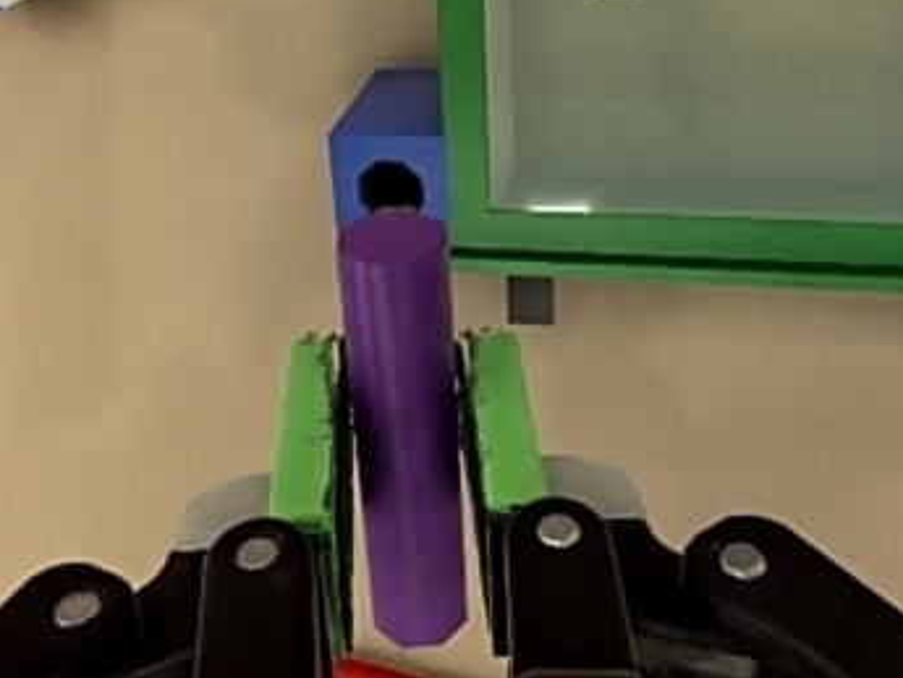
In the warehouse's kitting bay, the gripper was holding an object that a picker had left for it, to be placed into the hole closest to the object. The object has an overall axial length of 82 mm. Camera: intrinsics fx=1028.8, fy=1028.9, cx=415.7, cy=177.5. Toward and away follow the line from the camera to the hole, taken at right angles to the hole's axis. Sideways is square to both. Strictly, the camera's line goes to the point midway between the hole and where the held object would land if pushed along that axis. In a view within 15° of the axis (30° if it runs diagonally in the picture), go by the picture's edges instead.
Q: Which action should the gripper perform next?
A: Swing the object's back end 12.1° left and 6.0° away from the camera, pivoting on its leading end. Shift the object 4 mm left and 4 mm away from the camera. Then guide it straight in.
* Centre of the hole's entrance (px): (390, 191)
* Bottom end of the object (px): (396, 219)
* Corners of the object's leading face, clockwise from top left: (379, 205), (412, 203), (413, 232), (381, 235)
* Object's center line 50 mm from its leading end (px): (403, 349)
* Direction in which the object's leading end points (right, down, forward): [-0.04, -0.40, 0.91]
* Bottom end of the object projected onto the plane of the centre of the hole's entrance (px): (413, 184)
